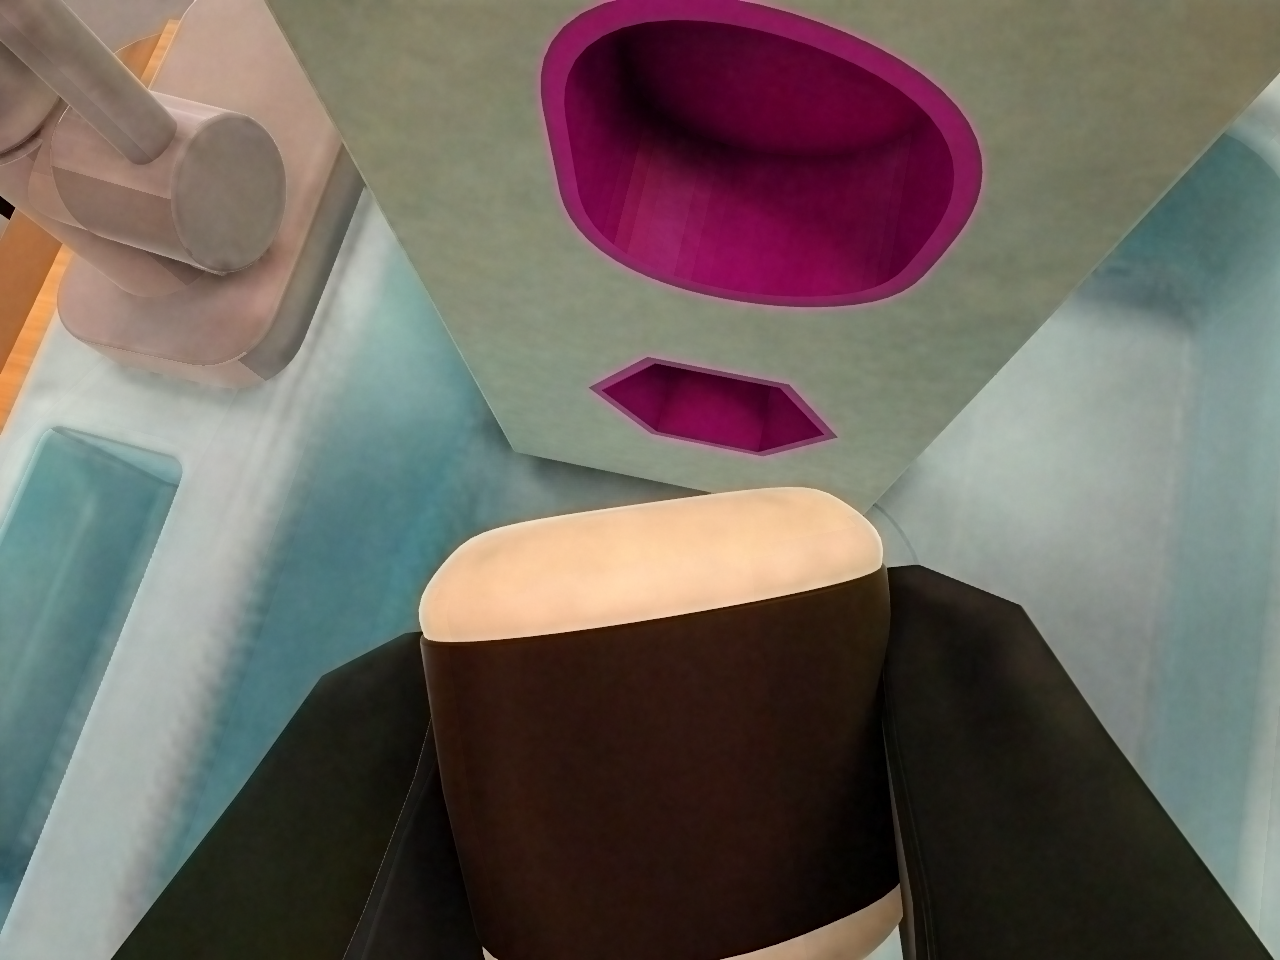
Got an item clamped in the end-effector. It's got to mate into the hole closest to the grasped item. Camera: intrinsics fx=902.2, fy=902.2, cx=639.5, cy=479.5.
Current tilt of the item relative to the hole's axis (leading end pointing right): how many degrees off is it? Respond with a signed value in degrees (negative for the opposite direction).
-20.7

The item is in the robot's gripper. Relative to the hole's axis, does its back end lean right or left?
Right

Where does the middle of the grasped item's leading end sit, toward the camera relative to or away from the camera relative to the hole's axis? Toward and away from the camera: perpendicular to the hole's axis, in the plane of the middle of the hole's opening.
Toward

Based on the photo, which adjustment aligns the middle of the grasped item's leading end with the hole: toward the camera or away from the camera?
Away
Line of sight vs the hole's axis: 56.7°
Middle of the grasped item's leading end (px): (638, 503)
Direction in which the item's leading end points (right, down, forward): [-0.14, -0.99, 0.04]
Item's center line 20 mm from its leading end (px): (674, 755)

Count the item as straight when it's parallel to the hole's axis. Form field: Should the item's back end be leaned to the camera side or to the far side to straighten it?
The back end should be leaned 12.7° to the camera side.

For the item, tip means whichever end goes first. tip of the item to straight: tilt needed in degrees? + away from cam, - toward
+12.7°
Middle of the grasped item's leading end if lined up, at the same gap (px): (668, 538)
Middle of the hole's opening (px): (744, 187)

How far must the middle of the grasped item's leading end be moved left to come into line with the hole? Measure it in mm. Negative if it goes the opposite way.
-3.1

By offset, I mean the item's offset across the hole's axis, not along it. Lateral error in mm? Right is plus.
-3.1 mm
